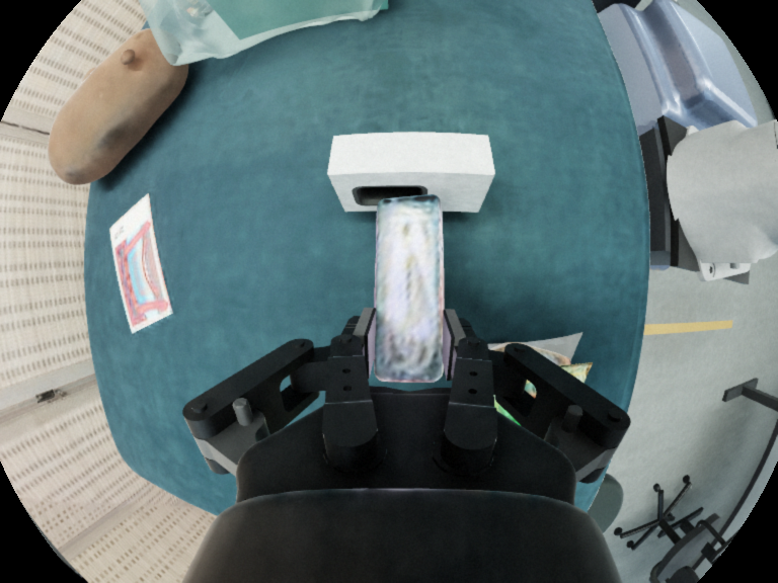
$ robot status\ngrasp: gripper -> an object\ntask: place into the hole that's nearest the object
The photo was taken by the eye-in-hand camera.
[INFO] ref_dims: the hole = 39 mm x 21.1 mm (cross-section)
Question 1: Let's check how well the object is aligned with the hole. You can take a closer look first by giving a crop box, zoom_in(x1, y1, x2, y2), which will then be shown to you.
zoom_in(220, 130, 520, 430)
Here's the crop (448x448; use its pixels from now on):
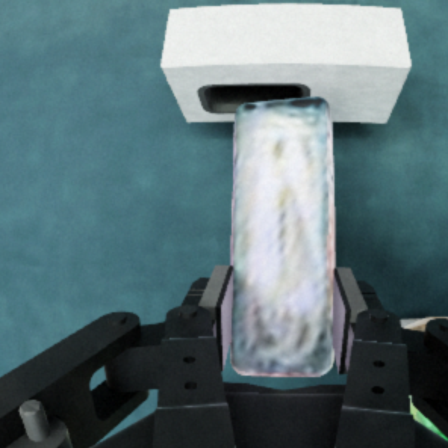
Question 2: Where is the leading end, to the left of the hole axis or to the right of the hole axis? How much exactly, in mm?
12 mm right
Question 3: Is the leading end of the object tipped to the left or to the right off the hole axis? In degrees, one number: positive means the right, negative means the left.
-1
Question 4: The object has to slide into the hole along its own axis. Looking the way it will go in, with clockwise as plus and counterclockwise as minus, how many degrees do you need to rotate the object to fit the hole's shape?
+11°
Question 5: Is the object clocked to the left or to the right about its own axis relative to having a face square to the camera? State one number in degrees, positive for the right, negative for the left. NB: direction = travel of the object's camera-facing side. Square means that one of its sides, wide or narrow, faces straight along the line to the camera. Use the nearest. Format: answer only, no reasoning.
-11
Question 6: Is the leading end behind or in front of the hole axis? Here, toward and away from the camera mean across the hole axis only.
behind
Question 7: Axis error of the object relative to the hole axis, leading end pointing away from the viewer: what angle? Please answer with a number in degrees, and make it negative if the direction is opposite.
1
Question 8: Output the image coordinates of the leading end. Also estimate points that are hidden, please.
(283, 107)
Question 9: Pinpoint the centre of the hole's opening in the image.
(254, 99)
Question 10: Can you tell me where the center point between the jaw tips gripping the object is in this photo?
(282, 298)
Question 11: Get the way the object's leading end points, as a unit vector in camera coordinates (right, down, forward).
[0.02, -0.98, 0.22]
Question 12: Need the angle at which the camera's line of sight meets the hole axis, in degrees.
60
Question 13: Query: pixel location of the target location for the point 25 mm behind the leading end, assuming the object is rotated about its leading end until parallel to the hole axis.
(283, 163)
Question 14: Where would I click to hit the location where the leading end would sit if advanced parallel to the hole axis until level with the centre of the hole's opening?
(283, 104)
